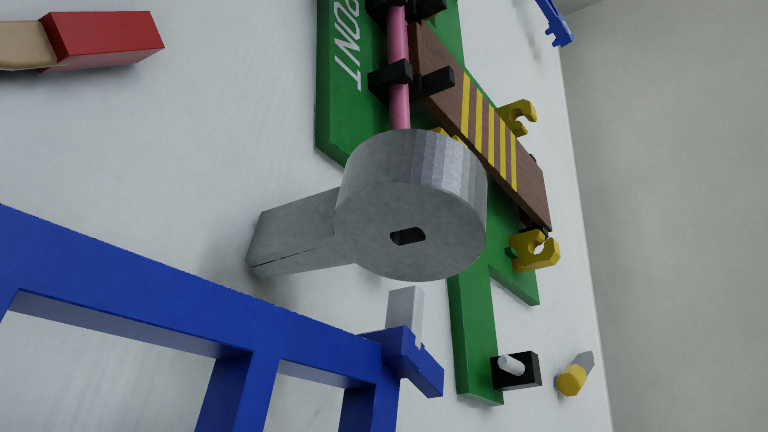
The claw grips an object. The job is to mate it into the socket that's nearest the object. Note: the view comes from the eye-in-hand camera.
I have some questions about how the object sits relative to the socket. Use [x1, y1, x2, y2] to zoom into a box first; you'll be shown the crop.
[260, 182, 510, 432]
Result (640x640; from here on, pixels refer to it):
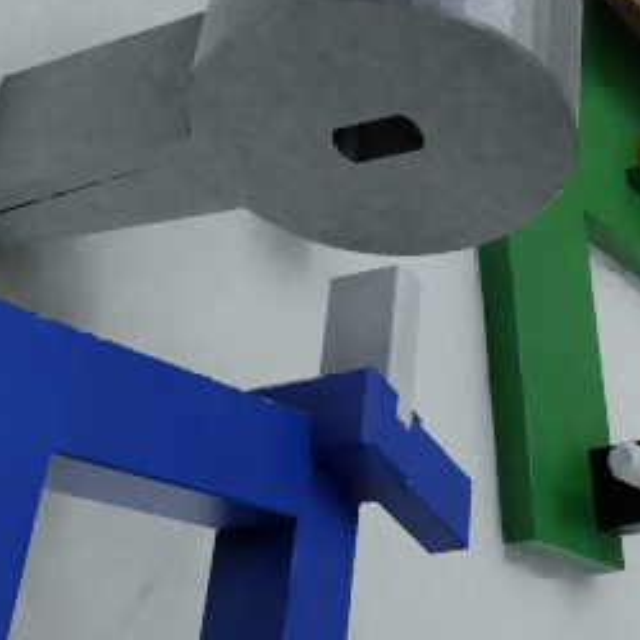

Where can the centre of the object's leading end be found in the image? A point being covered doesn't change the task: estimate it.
(376, 283)

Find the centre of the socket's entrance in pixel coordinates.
(378, 139)

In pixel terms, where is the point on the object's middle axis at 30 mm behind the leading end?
(351, 529)

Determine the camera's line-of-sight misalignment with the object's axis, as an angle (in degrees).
57 deg

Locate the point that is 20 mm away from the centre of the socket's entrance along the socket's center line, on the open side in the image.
(359, 273)

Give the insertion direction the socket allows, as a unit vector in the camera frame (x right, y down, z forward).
[0.13, -0.73, 0.67]

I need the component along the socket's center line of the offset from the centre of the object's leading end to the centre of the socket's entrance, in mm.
20 mm

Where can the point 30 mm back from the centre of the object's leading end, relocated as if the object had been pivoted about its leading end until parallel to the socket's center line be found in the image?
(344, 523)

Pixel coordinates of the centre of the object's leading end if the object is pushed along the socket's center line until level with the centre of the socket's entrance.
(393, 149)

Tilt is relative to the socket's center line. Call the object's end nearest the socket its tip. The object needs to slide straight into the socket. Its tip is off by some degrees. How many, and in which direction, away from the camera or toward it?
2 degrees, toward the camera.

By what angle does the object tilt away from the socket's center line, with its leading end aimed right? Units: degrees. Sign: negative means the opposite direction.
-1

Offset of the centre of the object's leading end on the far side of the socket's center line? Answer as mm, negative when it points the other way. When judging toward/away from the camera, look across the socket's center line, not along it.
+1

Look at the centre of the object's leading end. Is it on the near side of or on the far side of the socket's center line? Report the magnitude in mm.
Far side, 1 mm

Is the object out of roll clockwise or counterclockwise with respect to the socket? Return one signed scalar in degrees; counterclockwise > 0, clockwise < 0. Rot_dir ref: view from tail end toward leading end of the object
+2

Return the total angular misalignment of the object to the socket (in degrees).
3 deg
